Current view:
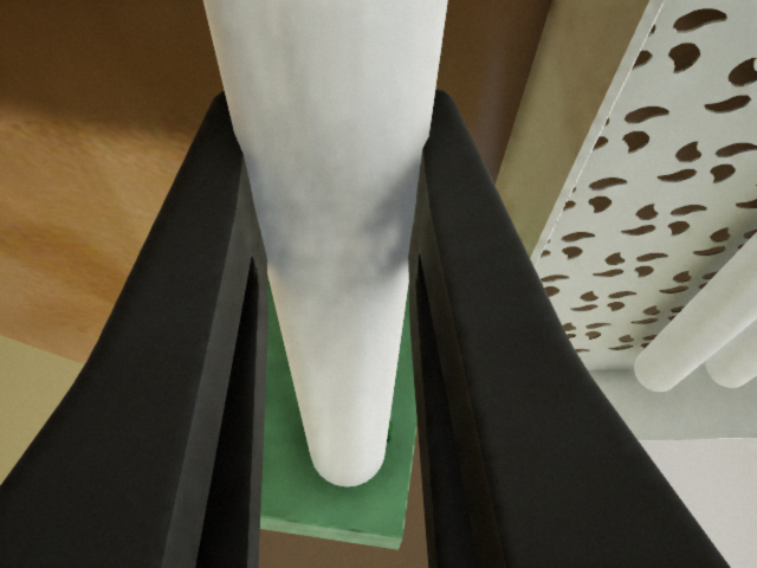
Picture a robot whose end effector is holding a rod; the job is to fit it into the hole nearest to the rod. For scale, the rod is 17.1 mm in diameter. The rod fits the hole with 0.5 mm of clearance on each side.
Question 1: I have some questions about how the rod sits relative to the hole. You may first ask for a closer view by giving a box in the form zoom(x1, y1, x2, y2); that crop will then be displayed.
zoom(230, 348, 450, 568)
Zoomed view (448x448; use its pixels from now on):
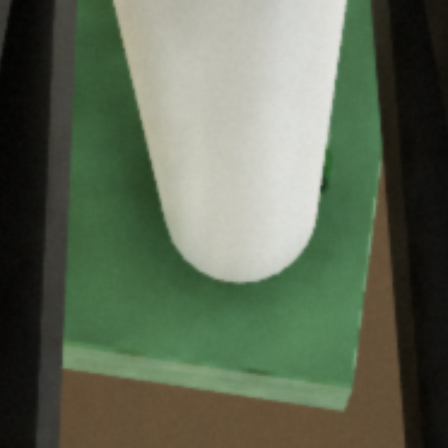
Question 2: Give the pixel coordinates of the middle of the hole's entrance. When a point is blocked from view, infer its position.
x=254, y=154
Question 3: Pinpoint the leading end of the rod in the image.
x=241, y=205
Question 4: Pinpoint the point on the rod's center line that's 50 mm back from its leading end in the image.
x=235, y=73
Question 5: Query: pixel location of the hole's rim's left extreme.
x=175, y=153
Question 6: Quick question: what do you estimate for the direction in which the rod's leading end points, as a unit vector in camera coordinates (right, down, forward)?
[-0.02, 0.41, 0.91]
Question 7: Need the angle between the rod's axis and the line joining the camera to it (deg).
13°
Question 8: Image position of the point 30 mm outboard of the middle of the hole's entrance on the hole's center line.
x=250, y=83
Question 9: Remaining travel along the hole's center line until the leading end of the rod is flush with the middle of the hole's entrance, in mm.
Can't tell exactly from nearly end-on: about 0 to 18 mm. A side view would settle it.
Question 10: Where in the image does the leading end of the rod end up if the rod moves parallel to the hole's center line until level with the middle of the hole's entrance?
x=241, y=212
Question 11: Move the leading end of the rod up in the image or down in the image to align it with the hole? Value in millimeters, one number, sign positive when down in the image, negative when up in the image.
-6.8
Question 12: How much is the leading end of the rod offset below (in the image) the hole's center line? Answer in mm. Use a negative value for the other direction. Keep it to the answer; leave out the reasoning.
6.8
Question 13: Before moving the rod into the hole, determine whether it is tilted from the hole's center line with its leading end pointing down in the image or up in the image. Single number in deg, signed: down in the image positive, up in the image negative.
1
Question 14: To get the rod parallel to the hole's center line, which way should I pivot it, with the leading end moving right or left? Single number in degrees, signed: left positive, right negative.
-1
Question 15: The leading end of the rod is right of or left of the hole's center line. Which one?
Left
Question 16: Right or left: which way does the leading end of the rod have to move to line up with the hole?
Right
